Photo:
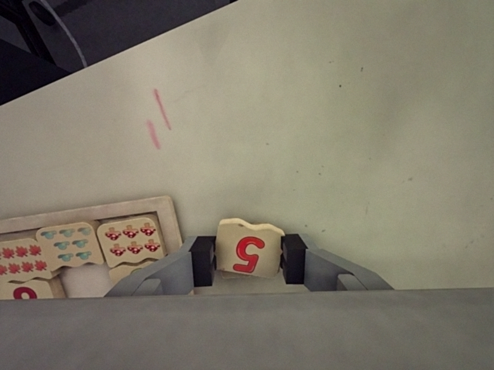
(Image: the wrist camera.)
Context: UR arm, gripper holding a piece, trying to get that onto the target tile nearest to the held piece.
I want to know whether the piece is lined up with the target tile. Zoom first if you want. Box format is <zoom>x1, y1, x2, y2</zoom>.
<zoom>190, 180, 330, 320</zoom>
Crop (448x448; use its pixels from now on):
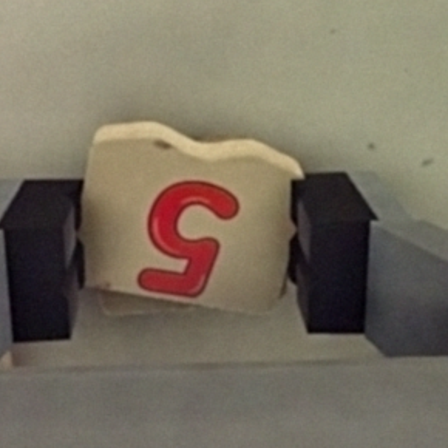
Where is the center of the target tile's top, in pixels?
[188, 240]
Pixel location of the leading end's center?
[186, 205]
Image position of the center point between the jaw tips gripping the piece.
[185, 209]
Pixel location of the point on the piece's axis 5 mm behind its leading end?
[187, 222]
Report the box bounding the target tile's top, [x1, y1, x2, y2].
[85, 164, 288, 316]
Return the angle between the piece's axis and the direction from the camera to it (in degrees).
30.6
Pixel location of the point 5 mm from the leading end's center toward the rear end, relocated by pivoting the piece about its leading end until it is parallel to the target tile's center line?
[187, 222]
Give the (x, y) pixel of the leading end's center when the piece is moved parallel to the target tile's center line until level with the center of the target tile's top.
[186, 196]
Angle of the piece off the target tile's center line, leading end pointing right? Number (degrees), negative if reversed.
-0.5
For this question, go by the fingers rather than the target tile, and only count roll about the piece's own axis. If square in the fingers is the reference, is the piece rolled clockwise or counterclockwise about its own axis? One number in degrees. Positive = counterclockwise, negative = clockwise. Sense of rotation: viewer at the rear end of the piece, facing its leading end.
-12.2
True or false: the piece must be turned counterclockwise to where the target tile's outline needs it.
True
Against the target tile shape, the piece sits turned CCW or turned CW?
CW
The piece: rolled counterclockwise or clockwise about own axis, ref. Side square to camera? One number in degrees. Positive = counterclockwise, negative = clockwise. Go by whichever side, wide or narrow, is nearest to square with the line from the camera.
-13.3
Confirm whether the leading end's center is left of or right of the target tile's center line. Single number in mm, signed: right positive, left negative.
-0.1
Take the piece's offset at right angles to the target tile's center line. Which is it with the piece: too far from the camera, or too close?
Too close to the camera, 8.8 mm.
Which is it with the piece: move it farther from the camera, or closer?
Move it farther from the camera, 8.8 mm.
